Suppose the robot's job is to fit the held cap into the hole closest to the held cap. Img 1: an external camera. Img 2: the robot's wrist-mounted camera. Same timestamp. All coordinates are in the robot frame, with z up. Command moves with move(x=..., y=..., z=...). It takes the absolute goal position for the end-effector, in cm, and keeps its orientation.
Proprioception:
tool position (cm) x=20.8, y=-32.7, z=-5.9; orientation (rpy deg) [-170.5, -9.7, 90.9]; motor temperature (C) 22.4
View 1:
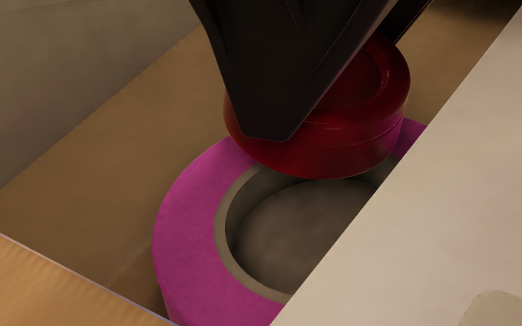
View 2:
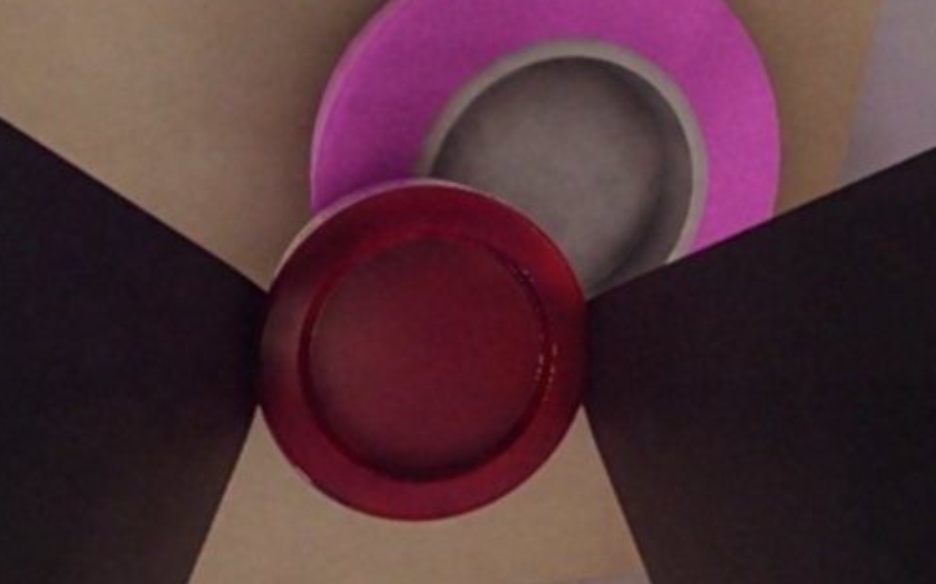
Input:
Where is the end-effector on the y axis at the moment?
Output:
-32.7

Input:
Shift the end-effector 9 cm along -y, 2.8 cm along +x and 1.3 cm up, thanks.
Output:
move(x=23.6, y=-41.7, z=-4.6)

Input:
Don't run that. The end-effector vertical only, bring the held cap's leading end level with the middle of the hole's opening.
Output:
move(x=20.8, y=-32.7, z=-6.4)
